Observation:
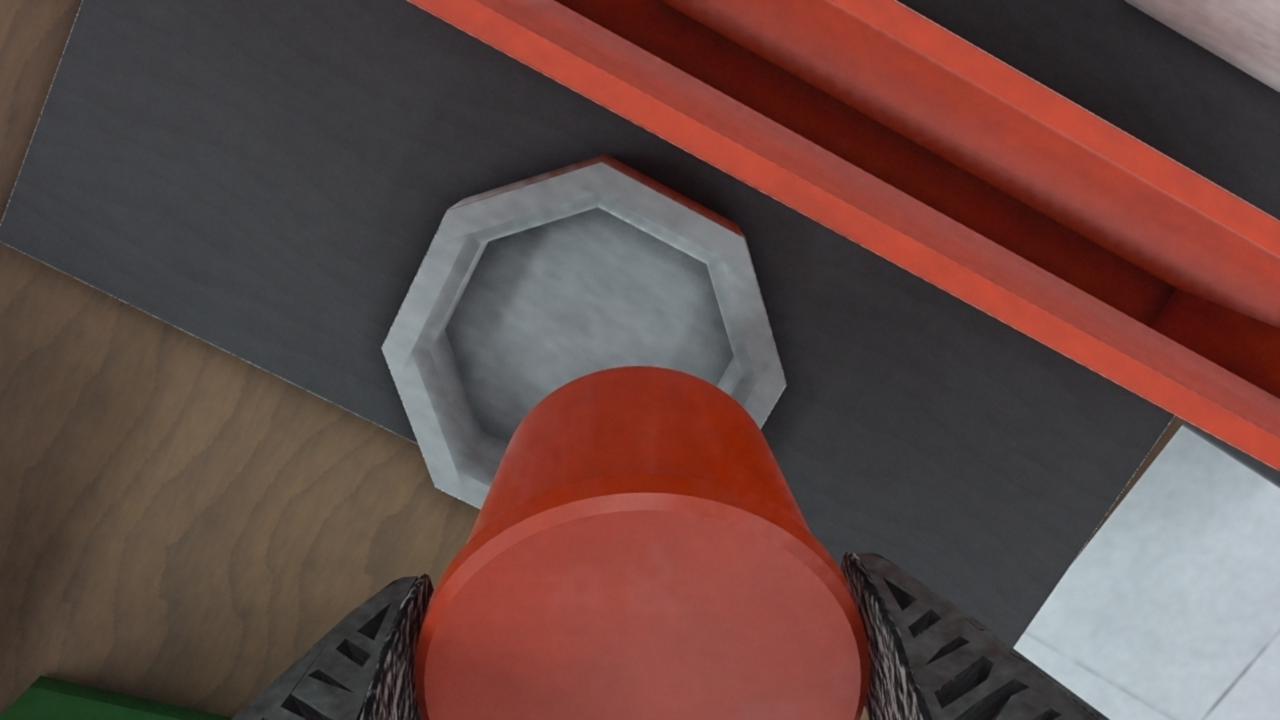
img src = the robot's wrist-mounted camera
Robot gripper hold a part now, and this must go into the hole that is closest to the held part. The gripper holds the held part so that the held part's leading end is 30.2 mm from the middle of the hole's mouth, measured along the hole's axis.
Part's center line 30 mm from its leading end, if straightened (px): [635, 616]
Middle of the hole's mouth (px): [583, 366]
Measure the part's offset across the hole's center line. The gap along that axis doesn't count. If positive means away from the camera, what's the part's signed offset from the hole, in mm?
+5.6 mm
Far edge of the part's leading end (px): [623, 600]
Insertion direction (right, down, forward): [0.00, -0.26, 0.97]
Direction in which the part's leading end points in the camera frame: [-0.02, -0.42, 0.91]
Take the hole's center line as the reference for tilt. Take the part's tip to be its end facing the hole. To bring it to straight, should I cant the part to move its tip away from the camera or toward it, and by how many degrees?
Tip away from the camera, 9°
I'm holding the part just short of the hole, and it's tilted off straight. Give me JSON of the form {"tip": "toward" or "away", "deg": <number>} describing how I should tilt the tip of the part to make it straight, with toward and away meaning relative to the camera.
{"tip": "away", "deg": 9}
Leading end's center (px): [637, 488]
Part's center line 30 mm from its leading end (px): [642, 663]
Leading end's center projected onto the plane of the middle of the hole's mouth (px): [639, 410]
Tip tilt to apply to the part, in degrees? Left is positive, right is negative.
-2°
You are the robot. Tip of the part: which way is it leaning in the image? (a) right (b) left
b
